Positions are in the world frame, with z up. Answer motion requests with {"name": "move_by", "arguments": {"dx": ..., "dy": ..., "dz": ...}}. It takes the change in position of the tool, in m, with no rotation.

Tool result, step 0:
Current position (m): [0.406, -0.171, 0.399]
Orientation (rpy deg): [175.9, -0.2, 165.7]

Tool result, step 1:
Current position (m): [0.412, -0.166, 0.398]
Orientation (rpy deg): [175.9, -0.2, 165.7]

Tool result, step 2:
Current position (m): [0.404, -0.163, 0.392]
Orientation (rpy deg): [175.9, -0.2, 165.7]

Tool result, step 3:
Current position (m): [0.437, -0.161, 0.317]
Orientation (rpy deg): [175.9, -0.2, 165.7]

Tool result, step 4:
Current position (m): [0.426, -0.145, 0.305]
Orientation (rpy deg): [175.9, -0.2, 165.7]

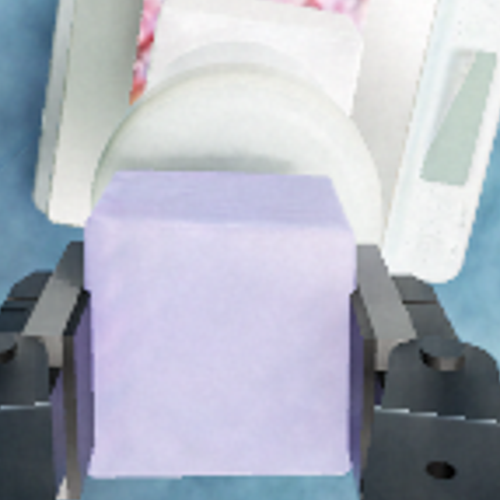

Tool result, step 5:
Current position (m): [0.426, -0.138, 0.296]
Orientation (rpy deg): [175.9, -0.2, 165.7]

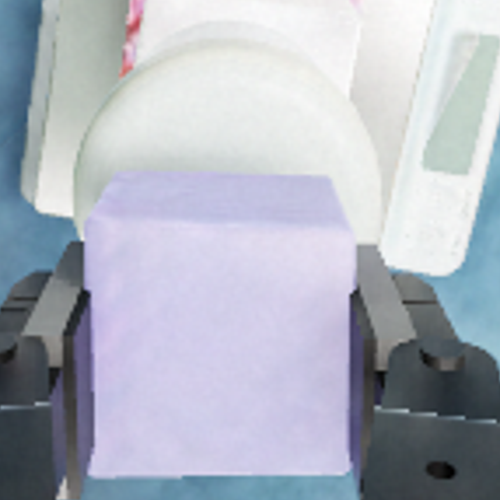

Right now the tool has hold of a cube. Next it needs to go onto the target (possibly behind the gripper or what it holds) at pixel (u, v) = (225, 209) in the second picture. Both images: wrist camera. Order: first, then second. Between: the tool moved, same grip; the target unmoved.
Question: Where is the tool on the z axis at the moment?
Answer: 0.296

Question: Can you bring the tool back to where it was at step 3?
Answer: {"name": "move_by", "arguments": {"dx": 0.011, "dy": -0.023, "dz": 0.021}}

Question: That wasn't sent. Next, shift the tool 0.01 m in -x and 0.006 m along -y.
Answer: {"name": "move_by", "arguments": {"dx": -0.010, "dy": -0.006, "dz": 0.000}}
